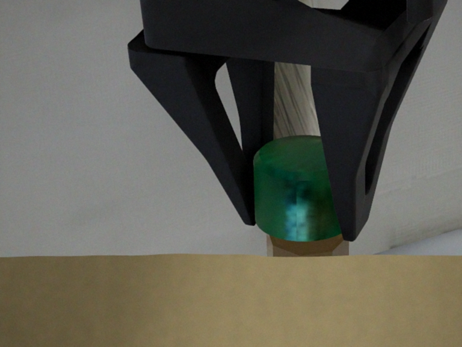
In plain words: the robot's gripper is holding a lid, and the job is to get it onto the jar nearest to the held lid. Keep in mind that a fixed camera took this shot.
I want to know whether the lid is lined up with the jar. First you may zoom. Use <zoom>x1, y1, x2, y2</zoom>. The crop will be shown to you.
<zoom>220, 130, 370, 280</zoom>
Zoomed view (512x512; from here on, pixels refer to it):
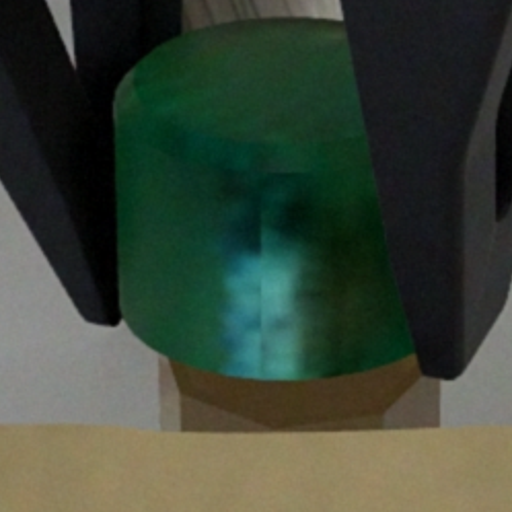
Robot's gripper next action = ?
Swing the lid's tail end 9 degrees nearer to the camera, pivoting on its lower end. Then guide it straight on.
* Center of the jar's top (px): (298,342)
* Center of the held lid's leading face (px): (288,299)
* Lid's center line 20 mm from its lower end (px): (282,105)
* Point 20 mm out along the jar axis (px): (296,168)
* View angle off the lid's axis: 62 degrees
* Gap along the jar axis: 5.1 mm
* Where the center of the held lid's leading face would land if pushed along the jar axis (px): (288,343)
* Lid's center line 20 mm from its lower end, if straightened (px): (285,122)
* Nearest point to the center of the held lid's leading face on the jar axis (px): (297,299)
